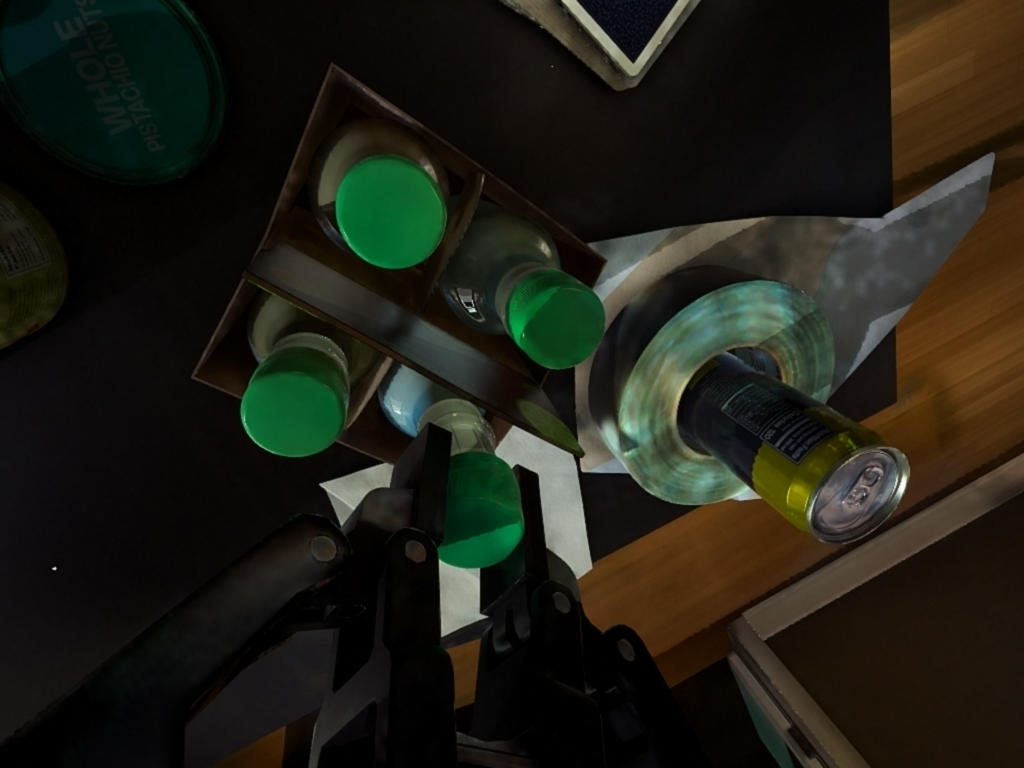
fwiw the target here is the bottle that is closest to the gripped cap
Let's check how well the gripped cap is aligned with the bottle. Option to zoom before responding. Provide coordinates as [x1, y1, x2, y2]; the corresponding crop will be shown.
[340, 380, 550, 590]
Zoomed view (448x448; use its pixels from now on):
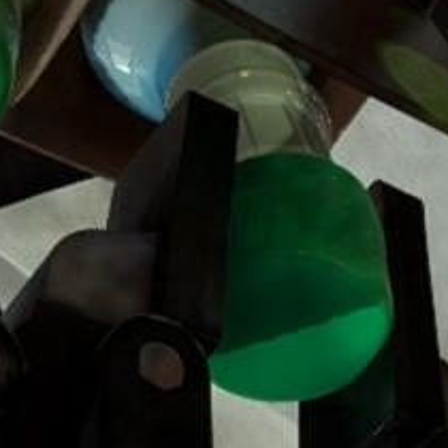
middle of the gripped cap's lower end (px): (281,227)
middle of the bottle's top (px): (272,205)
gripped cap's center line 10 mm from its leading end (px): (284,282)
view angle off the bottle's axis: 35°
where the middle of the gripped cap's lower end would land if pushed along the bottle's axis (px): (265,182)
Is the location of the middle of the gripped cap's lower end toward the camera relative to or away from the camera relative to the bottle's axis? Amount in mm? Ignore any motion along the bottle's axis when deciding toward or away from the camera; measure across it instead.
toward, 4 mm
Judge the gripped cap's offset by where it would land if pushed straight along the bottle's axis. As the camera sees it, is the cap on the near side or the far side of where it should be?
the near side
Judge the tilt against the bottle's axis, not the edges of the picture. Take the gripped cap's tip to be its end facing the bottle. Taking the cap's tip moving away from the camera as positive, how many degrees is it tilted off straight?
-4°
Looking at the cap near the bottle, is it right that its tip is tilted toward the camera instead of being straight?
Yes
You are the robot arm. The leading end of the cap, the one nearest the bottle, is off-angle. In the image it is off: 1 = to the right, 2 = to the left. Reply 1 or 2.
1
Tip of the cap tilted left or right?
Right
